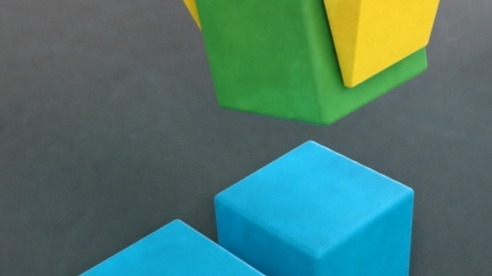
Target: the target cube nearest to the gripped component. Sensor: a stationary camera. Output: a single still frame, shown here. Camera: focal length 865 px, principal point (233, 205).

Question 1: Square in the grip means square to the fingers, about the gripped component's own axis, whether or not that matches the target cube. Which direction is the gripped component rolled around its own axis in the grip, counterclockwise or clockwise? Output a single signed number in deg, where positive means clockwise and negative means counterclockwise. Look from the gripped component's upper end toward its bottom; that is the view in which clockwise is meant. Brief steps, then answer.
Across its bottom, its midline runs from (268, 118) to (370, 64)
Square in the fingers, that would run from (268, 118) to (371, 64)
So it's rolled about 0°
=> 0
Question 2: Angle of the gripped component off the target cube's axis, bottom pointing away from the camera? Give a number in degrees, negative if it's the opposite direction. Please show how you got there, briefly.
Bottom at (322, 90)
10 mm back along its center line: (313, 41)
If it were straight, that would be at (321, 44)
The difference has a component of 4.0 px farther from the camera
At about 2.32 px/mm, that's 4.0 / 2.32 = 1.7 mm
Its upper end leans asin(1.7 / 10) = 10° that way, so its bottom points closer to the camera
=> -10
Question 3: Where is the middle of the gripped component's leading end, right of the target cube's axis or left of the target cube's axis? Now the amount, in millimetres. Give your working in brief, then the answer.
Bottom at (322, 90), target cube at (313, 191)
Gap along the axis ≈ 21.1 mm
Pushed straight on, it lands at (322, 177)
Its miss has a component of 9.9 px right
Scale that way ≈ 4.79 px/mm
Offset = 9.9 / 4.79 = 2.1 mm
=> right, 2.1 mm
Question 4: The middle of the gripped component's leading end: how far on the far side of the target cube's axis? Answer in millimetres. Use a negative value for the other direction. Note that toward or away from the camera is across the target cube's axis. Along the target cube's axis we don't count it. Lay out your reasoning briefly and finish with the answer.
Bottom at (322, 90), target cube at (313, 191)
Gap along the axis ≈ 21.1 mm
Pushed straight on, it lands at (322, 177)
Its miss has a component of 13.8 px farther from the camera
Scale that way ≈ 2.75 px/mm
Offset = 13.8 / 2.75 = 5.0 mm
=> +5.0
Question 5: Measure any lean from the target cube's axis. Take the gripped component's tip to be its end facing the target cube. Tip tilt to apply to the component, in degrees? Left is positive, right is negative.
+9°
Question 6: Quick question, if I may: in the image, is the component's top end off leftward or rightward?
It is off 9° leftward.
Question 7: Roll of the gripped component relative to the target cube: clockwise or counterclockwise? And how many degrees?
counterclockwise, 1°
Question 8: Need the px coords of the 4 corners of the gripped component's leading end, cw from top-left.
(217, 109), (318, 59), (430, 70), (326, 129)
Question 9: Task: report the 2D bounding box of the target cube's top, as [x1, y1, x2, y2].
[210, 137, 417, 258]
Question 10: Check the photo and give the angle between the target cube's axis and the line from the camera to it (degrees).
54°
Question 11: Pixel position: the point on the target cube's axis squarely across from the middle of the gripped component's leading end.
(311, 103)
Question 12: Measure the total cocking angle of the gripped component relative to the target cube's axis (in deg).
13°
